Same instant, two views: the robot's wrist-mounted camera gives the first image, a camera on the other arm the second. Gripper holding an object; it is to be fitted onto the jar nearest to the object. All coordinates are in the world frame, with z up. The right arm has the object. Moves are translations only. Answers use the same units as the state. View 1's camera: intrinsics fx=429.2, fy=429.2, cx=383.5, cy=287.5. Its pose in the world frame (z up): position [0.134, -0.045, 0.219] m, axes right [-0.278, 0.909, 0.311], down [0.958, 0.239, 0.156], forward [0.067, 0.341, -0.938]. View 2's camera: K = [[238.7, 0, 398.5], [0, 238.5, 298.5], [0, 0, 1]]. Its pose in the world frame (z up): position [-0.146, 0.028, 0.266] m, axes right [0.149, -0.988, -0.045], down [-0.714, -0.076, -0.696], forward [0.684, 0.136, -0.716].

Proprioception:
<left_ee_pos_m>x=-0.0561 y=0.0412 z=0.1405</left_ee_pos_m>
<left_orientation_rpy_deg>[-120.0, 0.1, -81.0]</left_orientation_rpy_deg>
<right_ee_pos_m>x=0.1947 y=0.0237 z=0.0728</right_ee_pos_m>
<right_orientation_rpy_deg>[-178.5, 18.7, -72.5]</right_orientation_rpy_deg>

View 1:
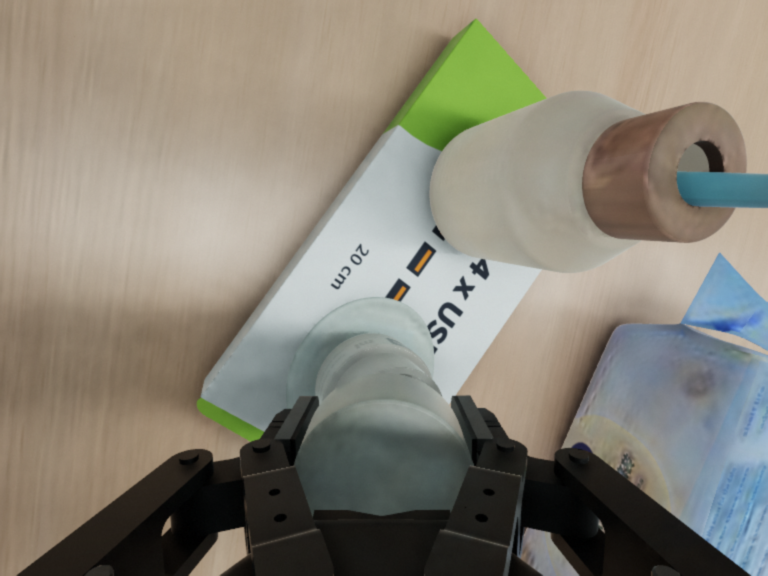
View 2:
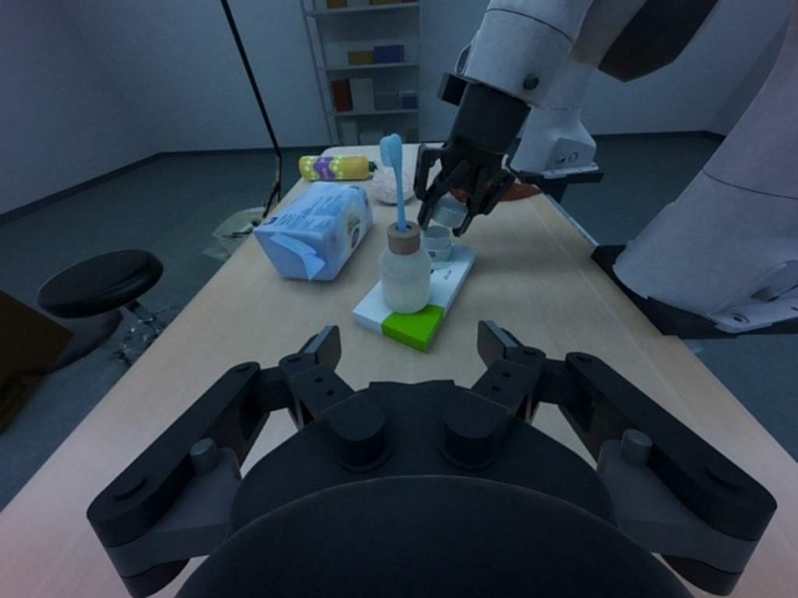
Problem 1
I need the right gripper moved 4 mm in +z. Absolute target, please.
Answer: x=0.1947 y=0.0237 z=0.0768

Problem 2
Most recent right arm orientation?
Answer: [-178.5, 18.7, -72.5]
